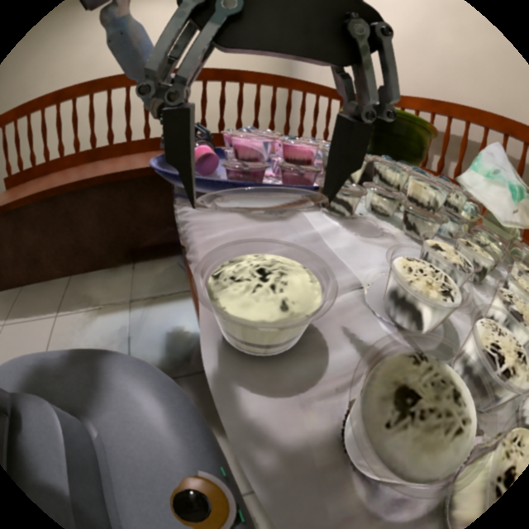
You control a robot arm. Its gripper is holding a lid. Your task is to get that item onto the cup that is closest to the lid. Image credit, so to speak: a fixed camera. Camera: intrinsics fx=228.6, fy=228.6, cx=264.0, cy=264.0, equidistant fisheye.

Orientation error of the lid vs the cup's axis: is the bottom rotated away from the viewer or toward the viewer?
toward

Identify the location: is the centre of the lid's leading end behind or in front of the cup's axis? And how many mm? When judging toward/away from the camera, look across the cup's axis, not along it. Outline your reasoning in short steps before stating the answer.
Bottom at (261, 206), cup at (266, 272)
Gap along the axis ≈ 25.5 mm
Pushed straight on, it lands at (259, 243)
Its miss has a component of 28.0 px away from the viewer
Scale that way ≈ 0.89 px/mm
Offset = 28.0 / 0.89 = 31.5 mm
So: 31.5 mm behind

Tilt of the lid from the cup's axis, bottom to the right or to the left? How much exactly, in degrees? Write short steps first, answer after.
Bottom at (261, 206)
10 mm back along its center line: (261, 190)
If it were straight, that would be at (262, 191)
The difference has a component of 1.6 px to the left
At about 1.67 px/mm, that's 1.6 / 1.67 = 1.0 mm
Its top leans asin(1.0 / 10) = 6° that way, so its bottom points to the right
So: 6° right
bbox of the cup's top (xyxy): [192, 237, 338, 328]
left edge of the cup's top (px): (194, 266)
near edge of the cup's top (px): (263, 330)
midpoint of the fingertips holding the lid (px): (260, 211)
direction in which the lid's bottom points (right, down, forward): [0.02, 0.99, 0.13]
